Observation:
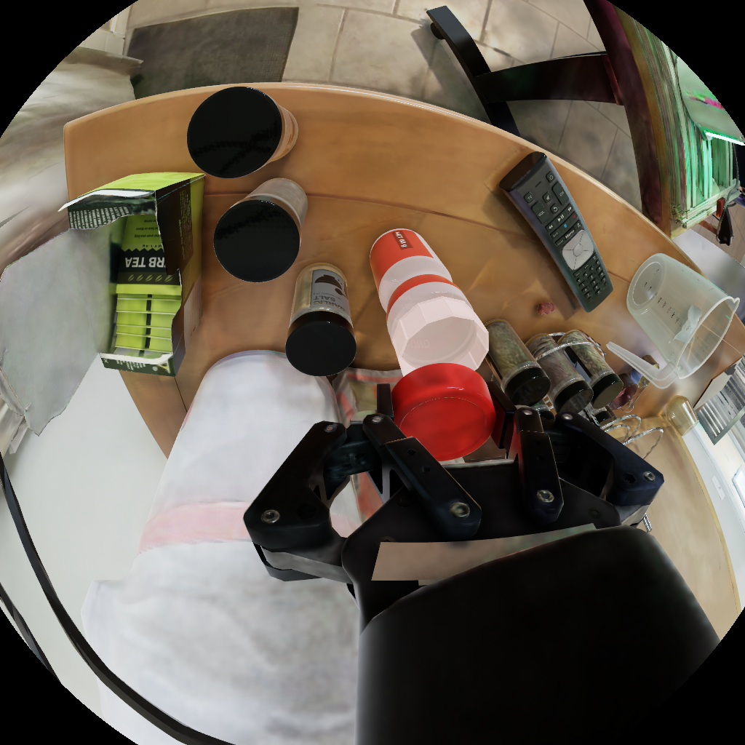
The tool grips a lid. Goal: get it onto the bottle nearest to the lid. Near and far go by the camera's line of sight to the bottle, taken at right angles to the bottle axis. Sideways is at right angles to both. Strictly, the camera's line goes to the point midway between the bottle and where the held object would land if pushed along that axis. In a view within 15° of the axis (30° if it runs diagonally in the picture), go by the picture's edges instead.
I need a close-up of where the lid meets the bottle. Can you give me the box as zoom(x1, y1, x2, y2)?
zoom(330, 240, 560, 470)
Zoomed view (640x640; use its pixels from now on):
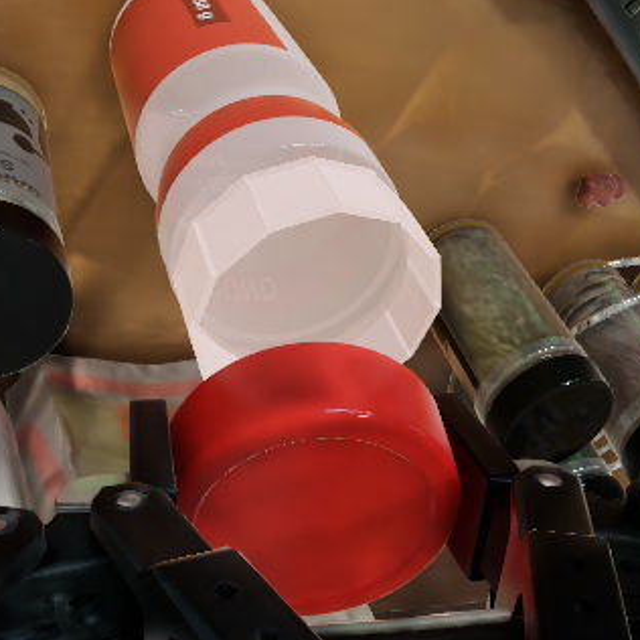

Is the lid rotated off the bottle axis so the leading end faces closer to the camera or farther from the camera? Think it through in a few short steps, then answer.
Leading end at (303, 455)
10 mm back along its center line: (309, 492)
If it were straight, that would be at (318, 496)
The difference has a component of 5.7 px closer to the camera
At about 2.97 px/mm, that's 5.7 / 2.97 = 1.9 mm
Its rear end leans asin(1.9 / 10) = 11° that way, so its leading end points farther from the camera
So: Farther

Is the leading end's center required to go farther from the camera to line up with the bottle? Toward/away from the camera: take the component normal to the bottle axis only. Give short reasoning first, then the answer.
Leading end at (303, 455), bottle at (321, 318)
Gap along the axis ≈ 9.5 mm
Pushed straight on, it lands at (290, 419)
Its miss has a component of 81.4 px farther from the camera
Scale that way ≈ 3.49 px/mm
Offset = 81.4 / 3.49 = 23.3 mm
So: No

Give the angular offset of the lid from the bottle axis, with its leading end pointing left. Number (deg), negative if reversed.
-7
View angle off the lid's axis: 43°
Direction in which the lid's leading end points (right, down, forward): [0.05, -0.60, 0.80]
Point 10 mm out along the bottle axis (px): (338, 356)
